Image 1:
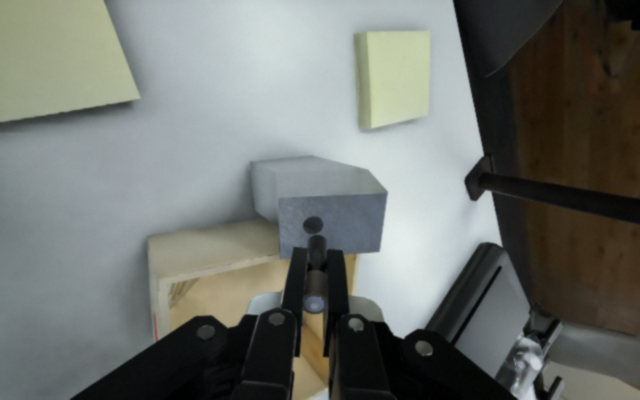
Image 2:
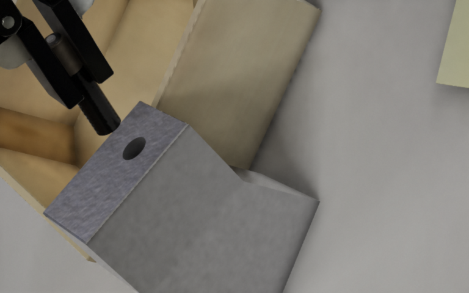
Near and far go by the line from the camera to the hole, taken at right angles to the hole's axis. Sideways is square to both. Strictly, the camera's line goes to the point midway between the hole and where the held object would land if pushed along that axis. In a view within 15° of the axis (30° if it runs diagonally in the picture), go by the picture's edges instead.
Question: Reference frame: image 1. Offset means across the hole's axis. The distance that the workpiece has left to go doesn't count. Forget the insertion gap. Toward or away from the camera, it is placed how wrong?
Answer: Too far away from the camera
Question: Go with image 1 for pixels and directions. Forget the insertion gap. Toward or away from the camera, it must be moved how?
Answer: Toward the camera
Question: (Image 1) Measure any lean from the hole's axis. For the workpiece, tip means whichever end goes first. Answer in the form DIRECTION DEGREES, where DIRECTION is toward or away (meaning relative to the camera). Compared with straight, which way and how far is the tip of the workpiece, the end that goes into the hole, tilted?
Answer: away 4.9
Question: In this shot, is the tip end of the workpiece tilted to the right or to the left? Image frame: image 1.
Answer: It's tilted to the right.
